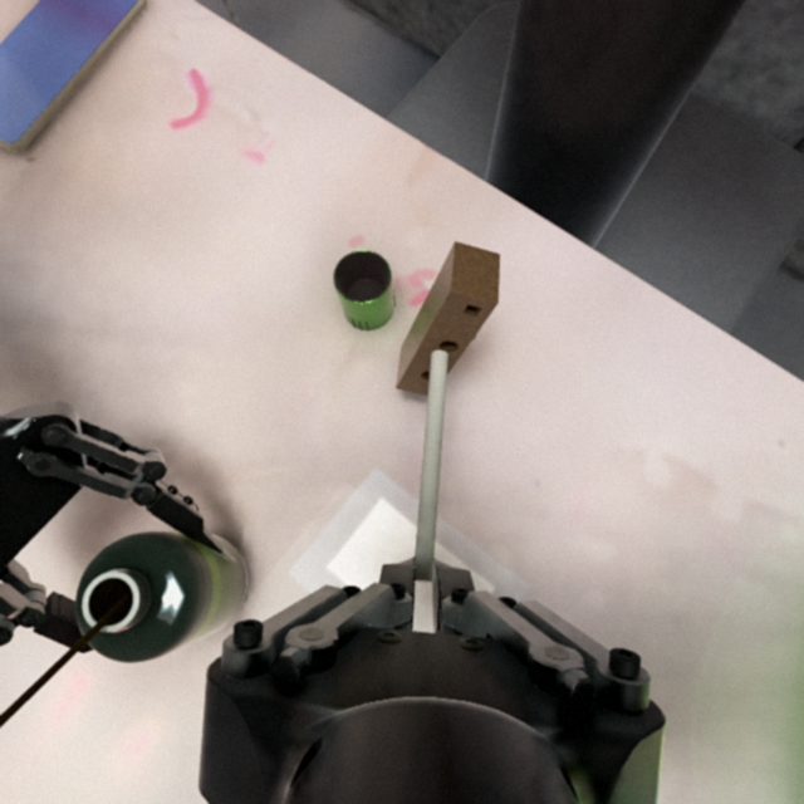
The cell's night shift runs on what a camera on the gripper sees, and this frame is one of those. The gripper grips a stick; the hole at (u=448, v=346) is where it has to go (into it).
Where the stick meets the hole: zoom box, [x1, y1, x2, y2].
[360, 290, 500, 430]
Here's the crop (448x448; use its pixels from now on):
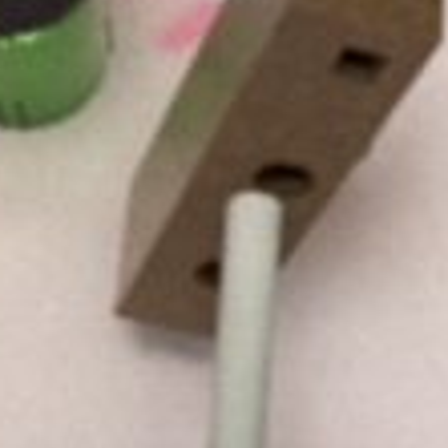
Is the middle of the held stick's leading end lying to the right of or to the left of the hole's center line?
left
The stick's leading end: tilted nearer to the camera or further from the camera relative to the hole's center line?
nearer
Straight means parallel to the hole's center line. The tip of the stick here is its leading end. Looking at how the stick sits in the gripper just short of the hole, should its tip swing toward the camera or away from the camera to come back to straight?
Its tip should swing 4.7° away from the camera.
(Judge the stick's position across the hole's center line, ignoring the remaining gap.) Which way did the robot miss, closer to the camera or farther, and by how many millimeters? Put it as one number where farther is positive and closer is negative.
-12.2 mm
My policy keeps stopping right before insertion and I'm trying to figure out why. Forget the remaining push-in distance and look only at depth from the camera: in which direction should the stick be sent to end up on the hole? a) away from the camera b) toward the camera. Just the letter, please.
a
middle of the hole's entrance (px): (283, 181)
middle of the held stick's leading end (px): (254, 204)
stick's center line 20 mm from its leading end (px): (245, 326)
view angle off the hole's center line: 56.1°
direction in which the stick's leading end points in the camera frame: [0.09, -0.92, 0.39]
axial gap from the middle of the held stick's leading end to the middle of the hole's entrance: 12.7 mm
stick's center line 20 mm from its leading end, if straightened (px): (244, 321)
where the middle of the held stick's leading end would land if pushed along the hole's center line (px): (261, 133)
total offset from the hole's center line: 12.9 mm
